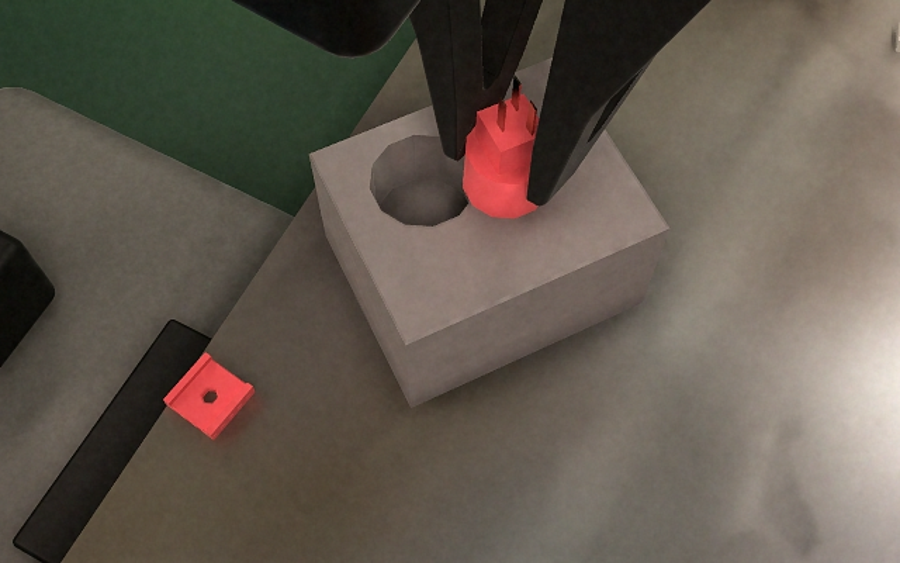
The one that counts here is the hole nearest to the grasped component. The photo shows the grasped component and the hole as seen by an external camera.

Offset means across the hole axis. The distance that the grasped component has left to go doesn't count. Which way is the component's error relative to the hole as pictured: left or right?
Right
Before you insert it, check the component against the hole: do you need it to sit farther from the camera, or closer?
Farther
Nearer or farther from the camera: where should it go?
farther
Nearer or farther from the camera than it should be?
nearer
